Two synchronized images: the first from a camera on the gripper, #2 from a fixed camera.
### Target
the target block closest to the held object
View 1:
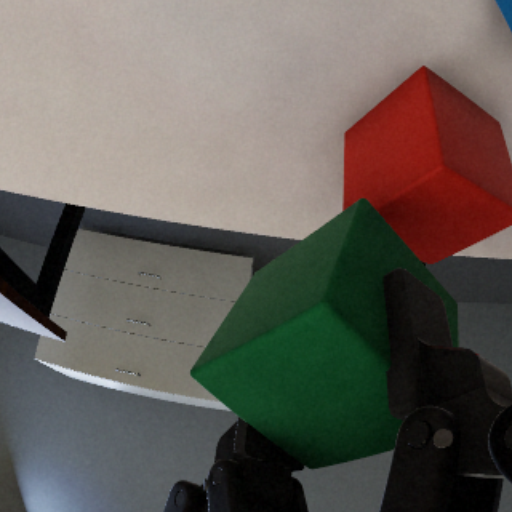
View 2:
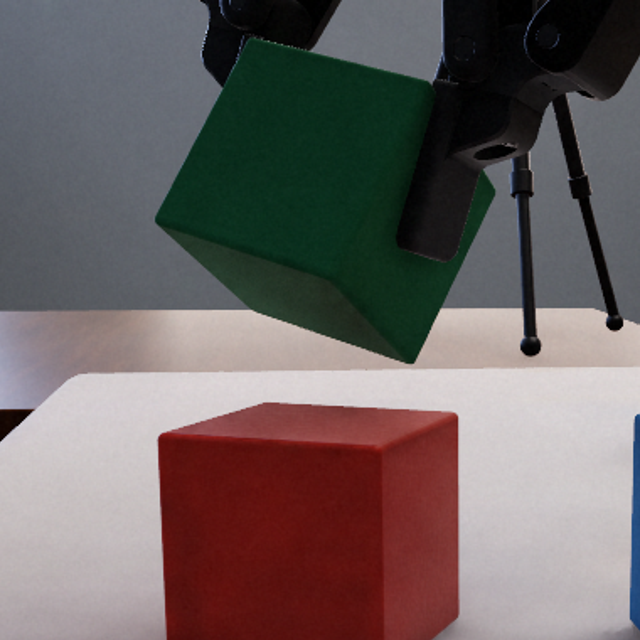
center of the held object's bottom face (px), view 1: (354, 289)
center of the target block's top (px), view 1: (436, 226)
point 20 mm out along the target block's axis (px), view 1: (441, 277)
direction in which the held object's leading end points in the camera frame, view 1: [0.24, -0.35, 0.90]
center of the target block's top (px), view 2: (315, 421)
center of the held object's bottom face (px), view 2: (287, 297)
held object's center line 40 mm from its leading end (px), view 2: (360, 150)
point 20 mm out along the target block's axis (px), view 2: (313, 328)
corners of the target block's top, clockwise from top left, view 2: (153, 433), (263, 400), (461, 410), (379, 446)
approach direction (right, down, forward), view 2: [-0.01, 0.98, 0.20]
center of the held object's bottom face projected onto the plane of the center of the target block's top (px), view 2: (290, 402)
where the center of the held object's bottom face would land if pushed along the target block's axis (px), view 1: (354, 224)

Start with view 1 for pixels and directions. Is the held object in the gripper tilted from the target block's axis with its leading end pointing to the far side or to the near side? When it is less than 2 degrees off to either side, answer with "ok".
far side

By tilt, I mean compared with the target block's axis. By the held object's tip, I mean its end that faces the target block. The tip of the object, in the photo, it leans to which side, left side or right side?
right

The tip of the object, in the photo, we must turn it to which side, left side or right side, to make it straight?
left

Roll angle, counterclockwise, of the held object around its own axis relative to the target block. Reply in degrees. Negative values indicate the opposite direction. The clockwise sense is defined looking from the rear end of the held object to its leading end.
-7.2

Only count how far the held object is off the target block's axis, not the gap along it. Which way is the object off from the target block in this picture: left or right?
left

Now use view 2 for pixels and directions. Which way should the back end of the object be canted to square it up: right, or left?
It should be canted left.
